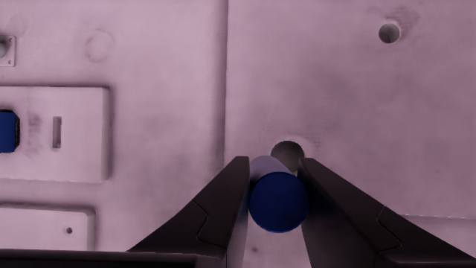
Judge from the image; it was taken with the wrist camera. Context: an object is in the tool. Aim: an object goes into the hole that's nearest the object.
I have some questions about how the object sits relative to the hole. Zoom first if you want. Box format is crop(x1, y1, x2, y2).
crop(200, 100, 320, 220)
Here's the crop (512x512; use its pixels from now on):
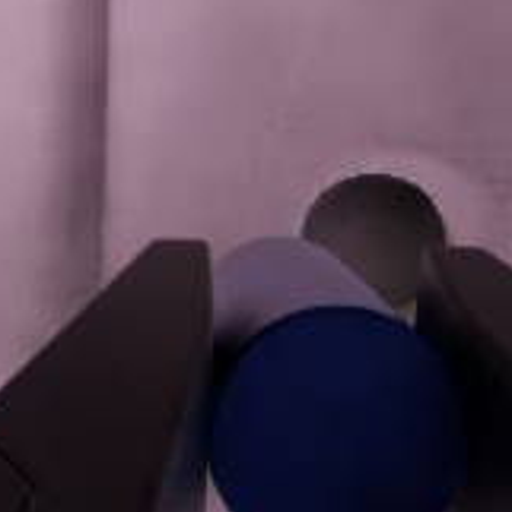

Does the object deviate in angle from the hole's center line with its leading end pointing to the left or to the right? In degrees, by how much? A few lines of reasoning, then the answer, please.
Leading end at (278, 321)
50 mm back along its center line: (337, 437)
If it were straight, that would be at (238, 418)
The difference has a component of 98.7 px to the right
At about 16.63 px/mm, that's 98.7 / 16.63 = 5.9 mm
Its tail end leans asin(5.9 / 50) = 7° that way, so its leading end points to the left
So: 7° left

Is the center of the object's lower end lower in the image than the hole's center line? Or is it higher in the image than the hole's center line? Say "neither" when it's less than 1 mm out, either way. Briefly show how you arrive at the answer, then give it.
Leading end at (278, 321), hole at (374, 249)
Gap along the axis ≈ 28.6 mm
Pushed straight in, it lands at (290, 290)
Its miss has a component of 41.9 px toward the bottom of the picture
Scale that way ≈ 8.95 px/mm
Offset = 41.9 / 8.95 = 4.7 mm
So: Lower

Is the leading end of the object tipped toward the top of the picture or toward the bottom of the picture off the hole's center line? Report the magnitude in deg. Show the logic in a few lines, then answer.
Leading end at (278, 321)
50 mm back along its center line: (337, 437)
If it were straight, that would be at (238, 418)
The difference has a component of 17.8 px toward the bottom of the picture
At about 16.47 px/mm, that's 17.8 / 16.47 = 1.1 mm
Its tail end leans asin(1.1 / 50) = 1° that way, so its leading end points toward the top of the picture
So: 1° up
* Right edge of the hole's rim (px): (454, 250)
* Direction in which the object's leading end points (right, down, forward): [0.00, -0.03, 1.00]
